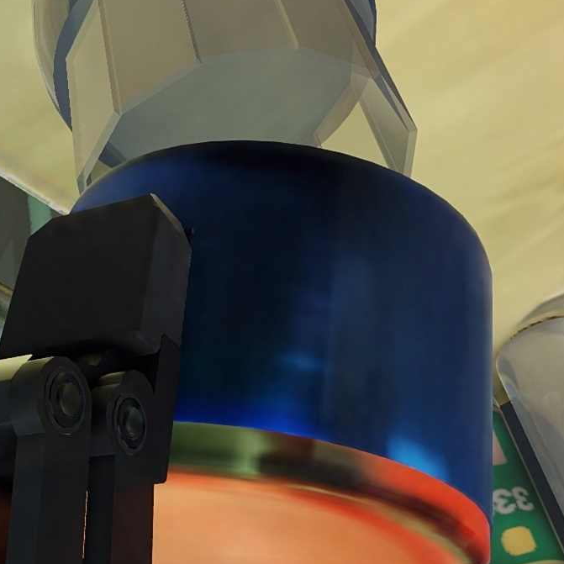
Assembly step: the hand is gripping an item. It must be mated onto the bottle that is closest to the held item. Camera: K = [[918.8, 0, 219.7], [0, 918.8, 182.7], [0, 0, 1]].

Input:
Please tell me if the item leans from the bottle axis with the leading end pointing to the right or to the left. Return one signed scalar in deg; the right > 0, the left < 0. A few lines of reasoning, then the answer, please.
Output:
Leading end at (272, 269)
30 mm back along its center line: (249, 466)
If it were straight, that would be at (322, 447)
The difference has a component of 77.7 px to the left
At about 7.74 px/mm, that's 77.7 / 7.74 = 10.0 mm
Its back end leans asin(10.0 / 30) = 19° that way, so its leading end points to the right
Answer: 19
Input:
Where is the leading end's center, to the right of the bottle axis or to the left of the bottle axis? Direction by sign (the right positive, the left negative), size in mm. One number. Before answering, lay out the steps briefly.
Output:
Leading end at (272, 269), bottle at (251, 187)
Gap along the axis ≈ 17.9 mm
Pushed straight on, it lands at (249, 187)
Its miss has a component of 2.1 px to the left
Scale that way ≈ 6.11 px/mm
Offset = 2.1 / 6.11 = 0.3 mm
Answer: -0.3
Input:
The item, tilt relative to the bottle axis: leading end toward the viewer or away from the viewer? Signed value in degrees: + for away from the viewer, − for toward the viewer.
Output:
-7
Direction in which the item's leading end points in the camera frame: [0.14, -0.81, 0.57]
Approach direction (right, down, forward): [-0.17, -0.69, 0.71]
